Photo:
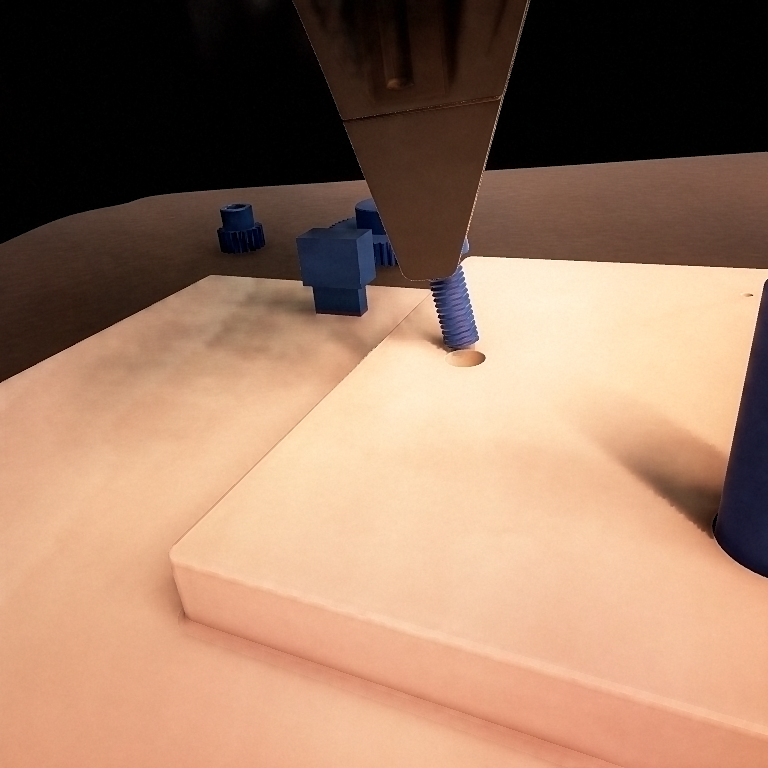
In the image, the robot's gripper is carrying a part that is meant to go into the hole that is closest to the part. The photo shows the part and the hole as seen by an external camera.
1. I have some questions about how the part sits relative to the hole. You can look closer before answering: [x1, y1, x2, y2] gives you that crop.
[380, 270, 540, 430]
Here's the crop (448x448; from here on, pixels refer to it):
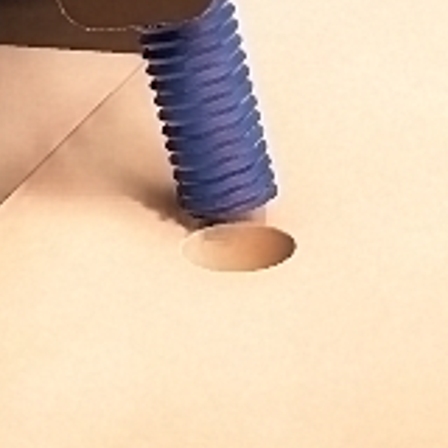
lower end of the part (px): (229, 200)
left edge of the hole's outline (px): (181, 247)
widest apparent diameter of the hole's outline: 112 px
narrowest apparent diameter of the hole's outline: 48 px
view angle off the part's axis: 71°
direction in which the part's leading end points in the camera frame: [0.27, 0.89, 0.36]
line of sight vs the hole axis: 64°
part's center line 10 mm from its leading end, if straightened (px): (226, 86)
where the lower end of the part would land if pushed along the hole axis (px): (230, 219)
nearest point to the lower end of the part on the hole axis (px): (237, 225)
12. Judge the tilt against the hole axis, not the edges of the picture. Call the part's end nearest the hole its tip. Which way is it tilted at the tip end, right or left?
right
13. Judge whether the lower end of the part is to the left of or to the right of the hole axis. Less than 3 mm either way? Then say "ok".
ok
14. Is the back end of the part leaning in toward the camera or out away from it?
away
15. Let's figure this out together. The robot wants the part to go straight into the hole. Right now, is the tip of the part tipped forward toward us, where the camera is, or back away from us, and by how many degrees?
Forward toward us, 5 degrees.
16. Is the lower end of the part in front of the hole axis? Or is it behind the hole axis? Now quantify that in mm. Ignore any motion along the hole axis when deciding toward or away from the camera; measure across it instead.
behind, 5 mm
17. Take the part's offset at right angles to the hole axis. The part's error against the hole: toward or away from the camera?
Away
